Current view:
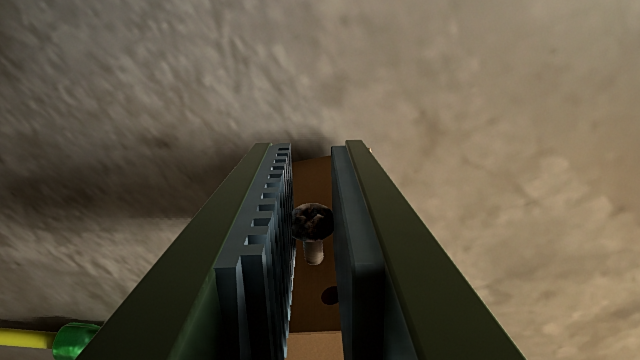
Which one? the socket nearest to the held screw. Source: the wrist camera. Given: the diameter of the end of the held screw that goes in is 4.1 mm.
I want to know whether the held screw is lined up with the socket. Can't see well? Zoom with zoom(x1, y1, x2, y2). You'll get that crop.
zoom(230, 170, 410, 350)
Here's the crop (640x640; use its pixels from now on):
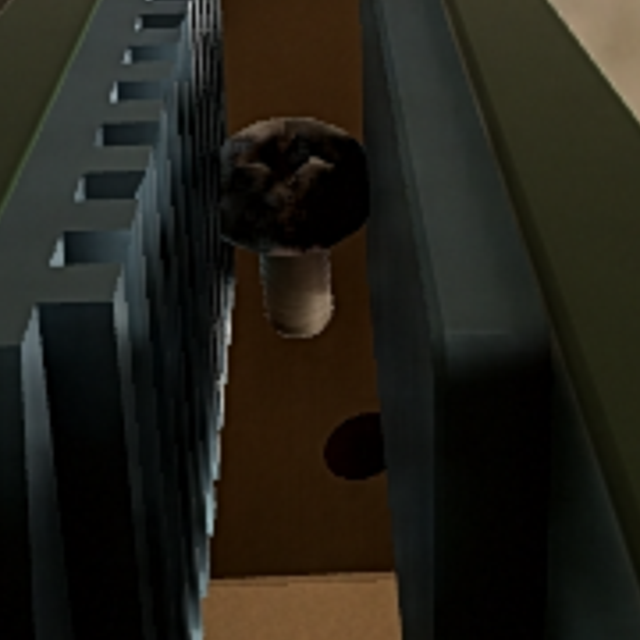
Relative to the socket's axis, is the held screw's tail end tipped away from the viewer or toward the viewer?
Toward
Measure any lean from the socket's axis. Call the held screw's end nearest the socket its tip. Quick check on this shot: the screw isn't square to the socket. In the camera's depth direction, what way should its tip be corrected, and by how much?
Toward the camera, 9.0°
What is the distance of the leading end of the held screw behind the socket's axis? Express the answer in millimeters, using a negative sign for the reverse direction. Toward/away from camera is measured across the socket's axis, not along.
-2.4
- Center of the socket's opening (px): [362, 445]
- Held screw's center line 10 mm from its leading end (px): [289, 198]
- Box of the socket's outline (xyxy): [324, 413, 401, 480]
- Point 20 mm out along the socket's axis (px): [271, 235]
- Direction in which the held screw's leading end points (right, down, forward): [0.05, 0.80, 0.60]
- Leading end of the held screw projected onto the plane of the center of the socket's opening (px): [368, 472]
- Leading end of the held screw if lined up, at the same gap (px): [294, 289]
